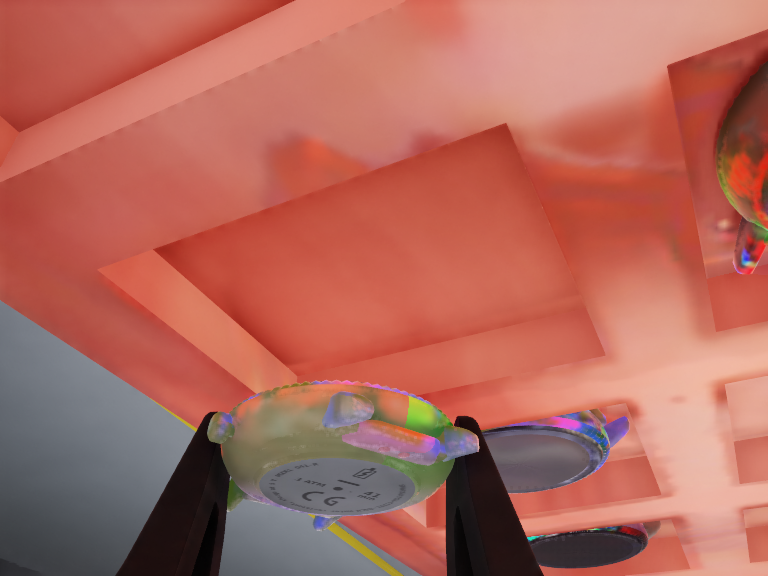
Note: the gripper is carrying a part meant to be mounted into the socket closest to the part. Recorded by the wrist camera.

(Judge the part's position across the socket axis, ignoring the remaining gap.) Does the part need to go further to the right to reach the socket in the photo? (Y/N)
Y
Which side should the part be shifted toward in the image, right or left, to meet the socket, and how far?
Right, 4.1 mm
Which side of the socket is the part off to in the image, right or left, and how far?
Left, 4.1 mm
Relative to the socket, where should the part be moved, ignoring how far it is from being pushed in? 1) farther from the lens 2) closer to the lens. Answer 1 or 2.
2
